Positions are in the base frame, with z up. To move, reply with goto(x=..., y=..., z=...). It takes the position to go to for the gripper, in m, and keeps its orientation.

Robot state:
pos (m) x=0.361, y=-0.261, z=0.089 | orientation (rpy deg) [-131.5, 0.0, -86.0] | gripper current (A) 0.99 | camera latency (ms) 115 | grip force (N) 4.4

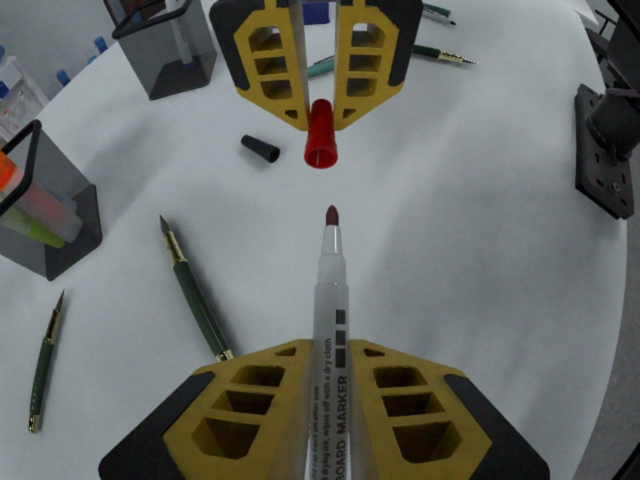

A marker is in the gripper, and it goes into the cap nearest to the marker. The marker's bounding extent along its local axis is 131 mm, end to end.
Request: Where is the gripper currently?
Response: x=0.361, y=-0.261, z=0.089
